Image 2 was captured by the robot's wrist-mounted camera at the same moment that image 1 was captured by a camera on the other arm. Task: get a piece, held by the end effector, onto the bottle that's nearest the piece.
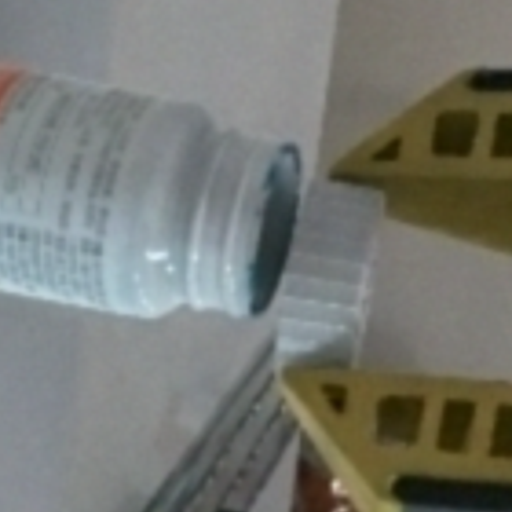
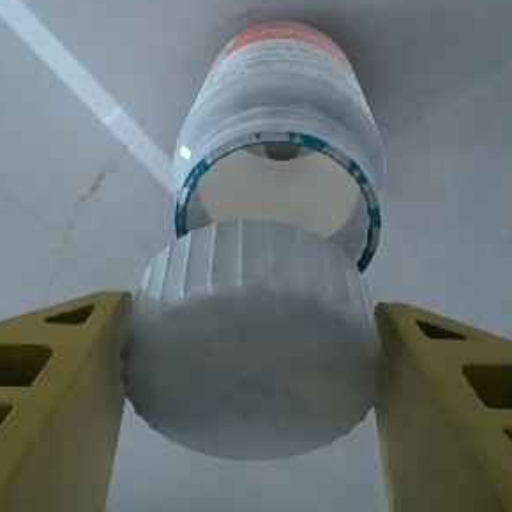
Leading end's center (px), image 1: [294, 277]
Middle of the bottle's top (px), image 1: [277, 229]
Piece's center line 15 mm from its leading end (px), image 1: [367, 289]
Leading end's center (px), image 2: [252, 312]
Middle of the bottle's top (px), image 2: [276, 228]
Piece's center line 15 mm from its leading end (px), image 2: [252, 383]
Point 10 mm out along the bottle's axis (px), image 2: [275, 262]
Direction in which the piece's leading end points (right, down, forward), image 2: [0.01, -0.49, 0.87]
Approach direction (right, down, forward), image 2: [0.07, -0.41, 0.91]
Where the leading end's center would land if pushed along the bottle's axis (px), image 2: [253, 303]
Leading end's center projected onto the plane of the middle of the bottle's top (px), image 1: [282, 275]
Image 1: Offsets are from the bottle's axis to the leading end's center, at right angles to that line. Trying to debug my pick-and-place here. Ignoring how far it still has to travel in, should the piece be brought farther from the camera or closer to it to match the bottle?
Closer
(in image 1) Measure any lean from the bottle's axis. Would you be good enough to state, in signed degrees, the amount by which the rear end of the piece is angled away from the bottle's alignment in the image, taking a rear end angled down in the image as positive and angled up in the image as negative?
-2°
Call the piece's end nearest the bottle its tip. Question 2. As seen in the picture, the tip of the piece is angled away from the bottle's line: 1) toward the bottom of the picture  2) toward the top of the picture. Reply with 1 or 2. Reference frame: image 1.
1
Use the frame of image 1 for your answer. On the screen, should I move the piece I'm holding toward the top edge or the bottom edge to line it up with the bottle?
top
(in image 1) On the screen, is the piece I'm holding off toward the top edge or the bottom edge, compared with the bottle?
bottom
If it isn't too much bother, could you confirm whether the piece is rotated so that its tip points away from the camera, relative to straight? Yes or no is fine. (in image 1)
No
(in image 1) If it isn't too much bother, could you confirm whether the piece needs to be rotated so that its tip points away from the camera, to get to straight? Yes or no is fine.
Yes
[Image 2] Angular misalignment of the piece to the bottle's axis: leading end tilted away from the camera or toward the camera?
Toward
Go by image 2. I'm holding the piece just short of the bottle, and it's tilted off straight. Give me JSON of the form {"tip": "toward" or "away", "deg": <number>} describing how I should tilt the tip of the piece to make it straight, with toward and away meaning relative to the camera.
{"tip": "away", "deg": 5}
